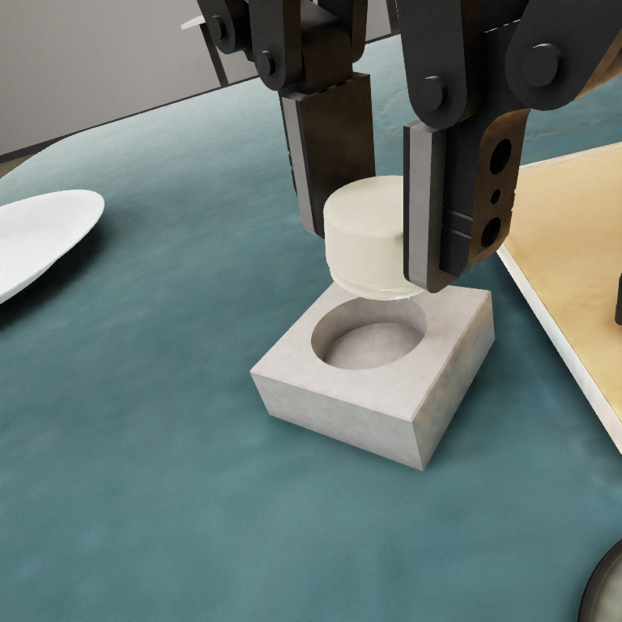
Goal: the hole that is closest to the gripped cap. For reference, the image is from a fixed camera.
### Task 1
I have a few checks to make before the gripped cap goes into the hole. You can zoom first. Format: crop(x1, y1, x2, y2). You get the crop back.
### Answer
crop(270, 150, 570, 450)
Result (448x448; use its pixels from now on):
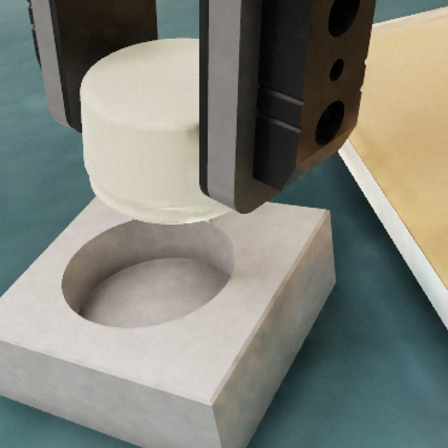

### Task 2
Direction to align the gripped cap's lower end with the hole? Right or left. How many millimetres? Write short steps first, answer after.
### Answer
Bottom at [174, 172], hole at [146, 266]
Gap along the axis ≈ 17.5 mm
Pushed straight in, it lands at [191, 250]
Its miss has a component of 47.4 px right
Scale that way ≈ 5.32 px/mm
Offset = 47.4 / 5.32 = 8.9 mm
=> 8.9 mm left

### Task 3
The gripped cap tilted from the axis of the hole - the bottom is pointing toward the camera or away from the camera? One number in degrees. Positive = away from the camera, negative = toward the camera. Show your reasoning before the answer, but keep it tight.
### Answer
Bottom at [174, 172]
10 mm back along its center line: [173, 123]
If it were straight, that would be at [163, 123]
The difference has a component of 2.1 px toward the camera
At about 2.72 px/mm, that's 2.1 / 2.72 = 0.8 mm
Its top leans asin(0.8 / 10) = 5° that way, so its bottom points away from the camera
=> 5

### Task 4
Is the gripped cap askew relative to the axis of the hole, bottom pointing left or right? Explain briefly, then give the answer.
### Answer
Bottom at [174, 172]
10 mm back along its center line: [173, 123]
If it were straight, that would be at [163, 123]
The difference has a component of 8.9 px right
At about 6.0 px/mm, that's 8.9 / 6.0 = 1.5 mm
Its top leans asin(1.5 / 10) = 9° that way, so its bottom points left
=> Left

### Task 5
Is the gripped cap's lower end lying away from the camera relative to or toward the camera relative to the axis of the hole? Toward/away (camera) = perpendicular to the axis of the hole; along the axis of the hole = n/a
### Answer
Away

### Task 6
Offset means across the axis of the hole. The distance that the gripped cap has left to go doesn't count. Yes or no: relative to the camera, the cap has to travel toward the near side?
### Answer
Yes

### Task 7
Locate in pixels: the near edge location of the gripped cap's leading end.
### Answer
[188, 224]

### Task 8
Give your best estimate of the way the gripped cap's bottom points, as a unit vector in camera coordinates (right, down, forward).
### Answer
[0.12, 0.77, 0.63]

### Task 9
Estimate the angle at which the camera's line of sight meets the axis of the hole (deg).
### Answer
53

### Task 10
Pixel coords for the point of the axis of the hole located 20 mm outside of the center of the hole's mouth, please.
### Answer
[123, 178]

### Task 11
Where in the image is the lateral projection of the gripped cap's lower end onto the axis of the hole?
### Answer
[126, 190]
